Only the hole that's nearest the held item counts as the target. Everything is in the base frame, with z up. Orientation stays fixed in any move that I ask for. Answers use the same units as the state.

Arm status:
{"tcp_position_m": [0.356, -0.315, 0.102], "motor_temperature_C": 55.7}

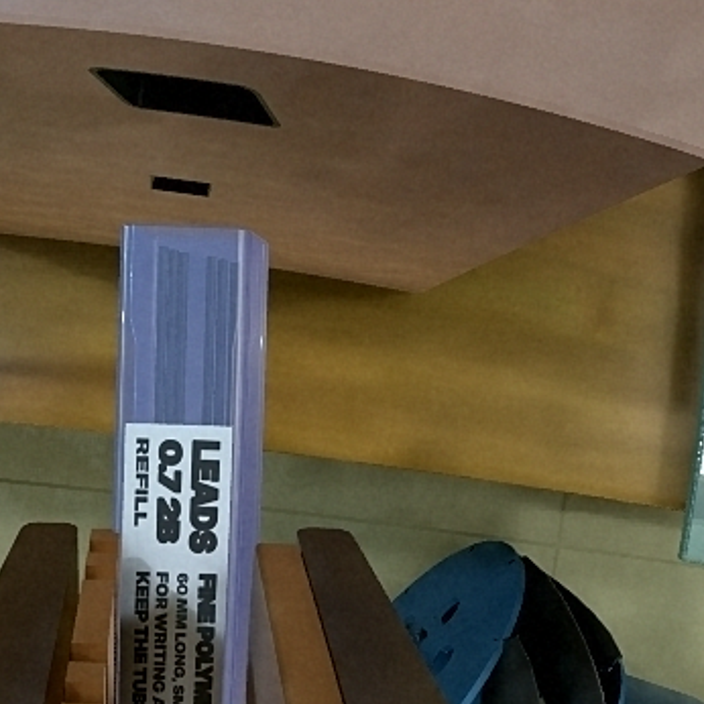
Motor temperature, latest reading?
55.7 C
